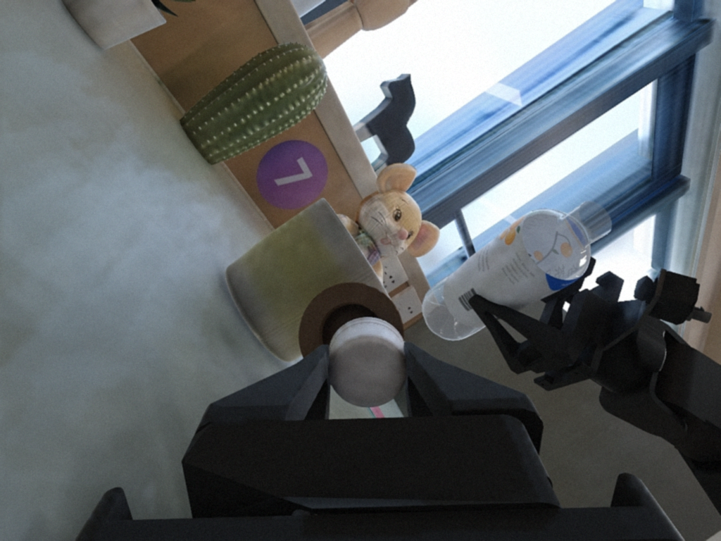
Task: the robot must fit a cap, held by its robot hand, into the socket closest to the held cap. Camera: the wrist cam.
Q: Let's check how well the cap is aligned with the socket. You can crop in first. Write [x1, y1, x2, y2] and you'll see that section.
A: [250, 270, 430, 450]
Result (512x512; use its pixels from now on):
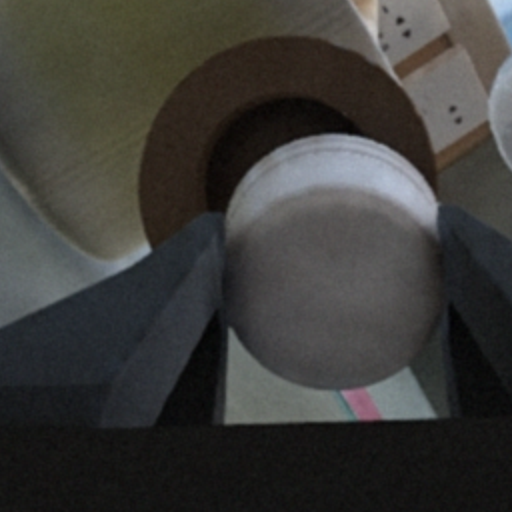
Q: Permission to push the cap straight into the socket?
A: No. Tilt the cap's tail end 4° to the left and 24° toward the top of the picture, pivoting on its leading end. Move the cap 11 mm to the left and 8 mm toward the top of the picture. Then guide it straight in.
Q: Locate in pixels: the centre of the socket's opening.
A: [286, 184]
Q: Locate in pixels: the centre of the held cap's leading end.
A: [333, 236]
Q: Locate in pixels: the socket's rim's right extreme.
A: [378, 184]
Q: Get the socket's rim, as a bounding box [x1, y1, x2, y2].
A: [195, 92, 378, 278]
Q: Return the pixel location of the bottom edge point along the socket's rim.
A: [286, 278]
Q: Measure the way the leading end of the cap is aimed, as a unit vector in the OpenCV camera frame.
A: [0.00, -0.24, 0.97]
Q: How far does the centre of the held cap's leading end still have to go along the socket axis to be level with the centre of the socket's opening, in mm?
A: Can't tell exactly from nearly end-on: about 34 to 58 mm. A look from the side would settle it.
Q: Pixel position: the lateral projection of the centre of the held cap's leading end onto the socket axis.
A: [260, 179]
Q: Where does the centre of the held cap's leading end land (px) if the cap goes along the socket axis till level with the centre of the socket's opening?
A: [347, 232]
